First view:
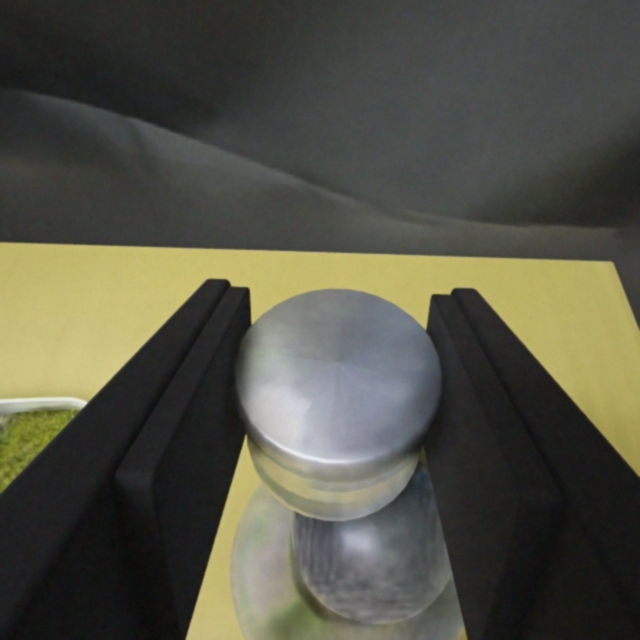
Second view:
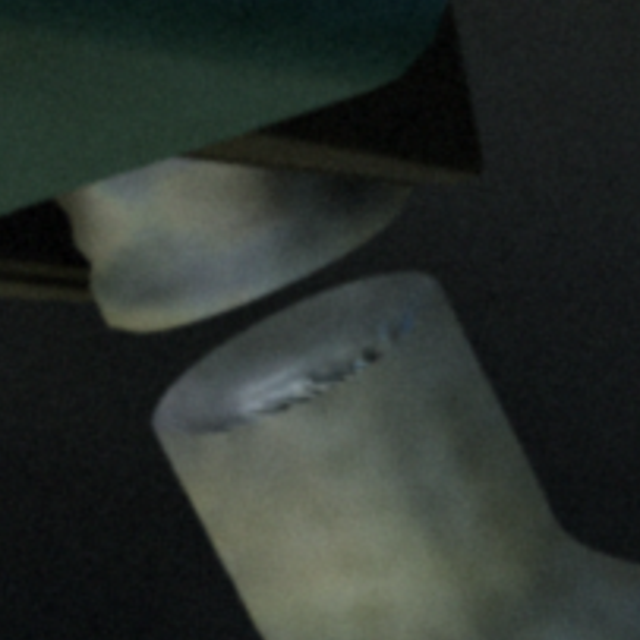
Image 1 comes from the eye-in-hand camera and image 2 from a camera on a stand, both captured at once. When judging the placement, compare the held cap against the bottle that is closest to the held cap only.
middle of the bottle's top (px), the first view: (374, 524)
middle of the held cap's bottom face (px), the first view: (333, 434)
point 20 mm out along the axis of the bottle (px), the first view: (392, 500)
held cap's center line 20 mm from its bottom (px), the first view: (337, 371)
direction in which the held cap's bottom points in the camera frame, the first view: [0.00, 0.63, 0.78]
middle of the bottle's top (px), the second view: (295, 355)
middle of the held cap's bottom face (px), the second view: (264, 265)
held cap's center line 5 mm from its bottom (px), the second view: (240, 212)
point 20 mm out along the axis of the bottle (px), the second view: (191, 152)
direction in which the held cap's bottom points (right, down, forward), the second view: [0.41, 0.89, 0.21]
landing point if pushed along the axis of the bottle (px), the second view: (283, 302)
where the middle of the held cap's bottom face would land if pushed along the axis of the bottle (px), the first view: (332, 441)

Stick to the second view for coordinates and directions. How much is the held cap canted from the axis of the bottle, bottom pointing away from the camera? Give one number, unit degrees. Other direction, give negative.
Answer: -6

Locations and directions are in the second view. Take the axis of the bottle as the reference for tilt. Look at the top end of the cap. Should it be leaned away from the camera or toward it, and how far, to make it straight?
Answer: Toward the camera, 6 degrees

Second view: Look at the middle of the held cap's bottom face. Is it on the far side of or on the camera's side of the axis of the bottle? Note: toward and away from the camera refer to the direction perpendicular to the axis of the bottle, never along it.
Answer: far side

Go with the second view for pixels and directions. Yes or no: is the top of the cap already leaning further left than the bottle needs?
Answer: no

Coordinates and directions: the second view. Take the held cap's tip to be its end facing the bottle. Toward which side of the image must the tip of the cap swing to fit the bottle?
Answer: Right
